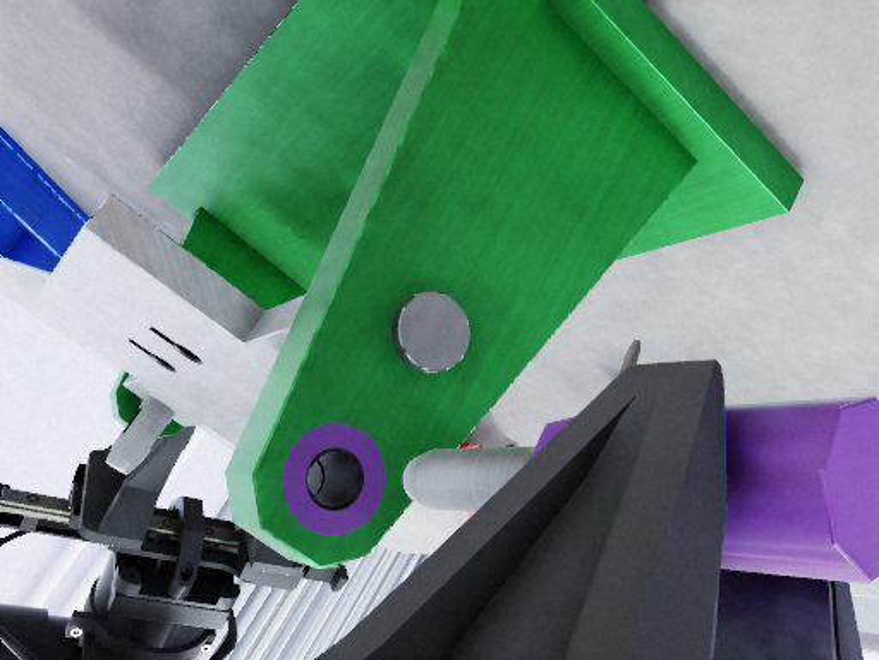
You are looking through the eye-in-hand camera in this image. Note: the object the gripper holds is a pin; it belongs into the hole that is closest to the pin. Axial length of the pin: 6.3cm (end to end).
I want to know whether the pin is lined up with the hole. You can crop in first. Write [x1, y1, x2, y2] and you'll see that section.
[210, 300, 540, 630]
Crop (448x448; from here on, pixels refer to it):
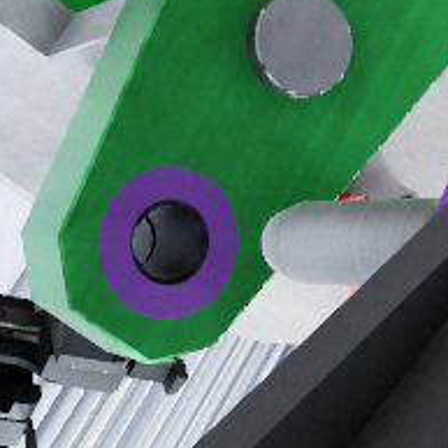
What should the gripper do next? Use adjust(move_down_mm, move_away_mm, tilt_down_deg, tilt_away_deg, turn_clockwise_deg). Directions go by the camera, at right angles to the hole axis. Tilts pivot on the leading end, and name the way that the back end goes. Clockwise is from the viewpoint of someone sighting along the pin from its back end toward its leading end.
adjust(0.3, -0.5, 0, -8, 0)
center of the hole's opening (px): (170, 242)
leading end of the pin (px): (284, 242)
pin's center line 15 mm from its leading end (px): (381, 244)
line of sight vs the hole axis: 22 deg
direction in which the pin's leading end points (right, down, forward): [-0.60, 0.12, 0.79]
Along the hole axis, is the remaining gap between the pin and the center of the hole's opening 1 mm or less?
no
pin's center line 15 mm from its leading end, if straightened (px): (361, 244)
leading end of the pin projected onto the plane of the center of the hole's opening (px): (174, 239)
